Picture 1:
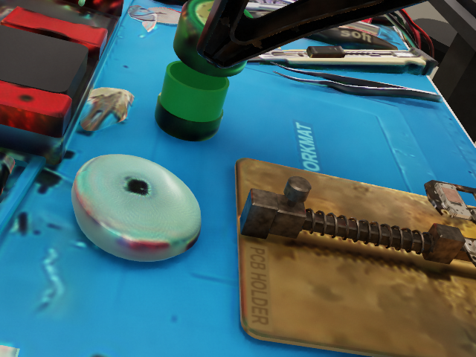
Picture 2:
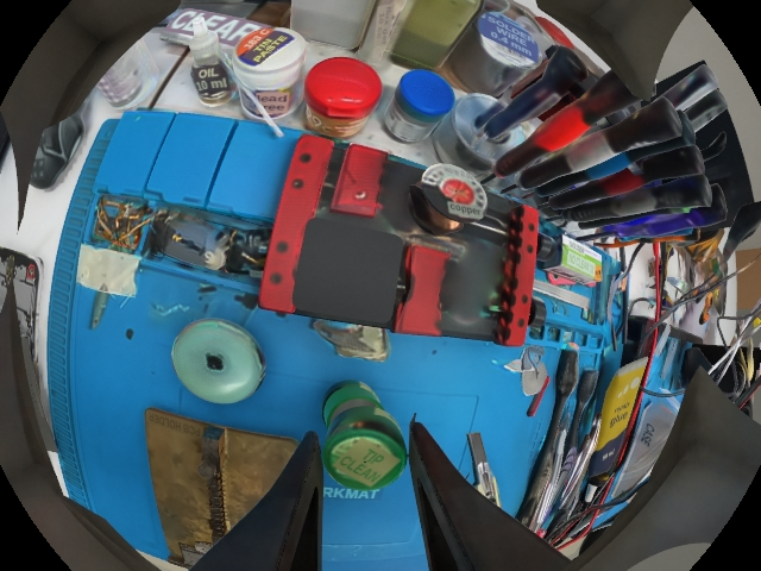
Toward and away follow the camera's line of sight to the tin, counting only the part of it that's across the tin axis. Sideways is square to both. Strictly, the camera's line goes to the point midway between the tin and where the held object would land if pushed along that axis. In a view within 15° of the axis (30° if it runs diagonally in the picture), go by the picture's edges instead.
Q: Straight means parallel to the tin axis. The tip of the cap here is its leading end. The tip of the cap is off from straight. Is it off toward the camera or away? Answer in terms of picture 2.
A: away
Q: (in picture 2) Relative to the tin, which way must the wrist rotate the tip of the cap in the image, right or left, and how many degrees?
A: Left, 10.8 degrees
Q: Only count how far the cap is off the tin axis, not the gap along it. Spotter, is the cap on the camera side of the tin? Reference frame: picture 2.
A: No
